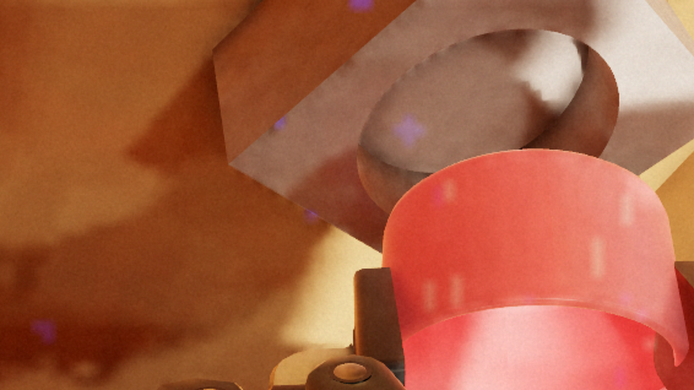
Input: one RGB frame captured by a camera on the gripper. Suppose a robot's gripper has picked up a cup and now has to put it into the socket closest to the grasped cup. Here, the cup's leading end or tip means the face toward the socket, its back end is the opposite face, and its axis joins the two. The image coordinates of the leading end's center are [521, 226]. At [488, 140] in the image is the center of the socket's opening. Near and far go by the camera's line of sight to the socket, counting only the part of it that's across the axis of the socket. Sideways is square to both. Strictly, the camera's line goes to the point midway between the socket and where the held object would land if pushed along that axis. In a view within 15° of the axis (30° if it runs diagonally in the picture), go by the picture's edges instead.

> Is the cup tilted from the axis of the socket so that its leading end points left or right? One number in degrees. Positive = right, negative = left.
15

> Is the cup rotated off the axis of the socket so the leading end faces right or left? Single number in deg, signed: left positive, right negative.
-15

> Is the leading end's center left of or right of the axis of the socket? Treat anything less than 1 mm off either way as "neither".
neither

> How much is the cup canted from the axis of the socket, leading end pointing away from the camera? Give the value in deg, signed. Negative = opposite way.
-2
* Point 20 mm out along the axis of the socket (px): [515, 210]
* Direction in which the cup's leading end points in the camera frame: [0.06, -0.85, 0.52]
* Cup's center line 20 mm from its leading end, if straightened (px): [554, 309]
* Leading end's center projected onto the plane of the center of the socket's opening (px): [487, 140]
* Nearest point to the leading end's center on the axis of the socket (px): [522, 226]
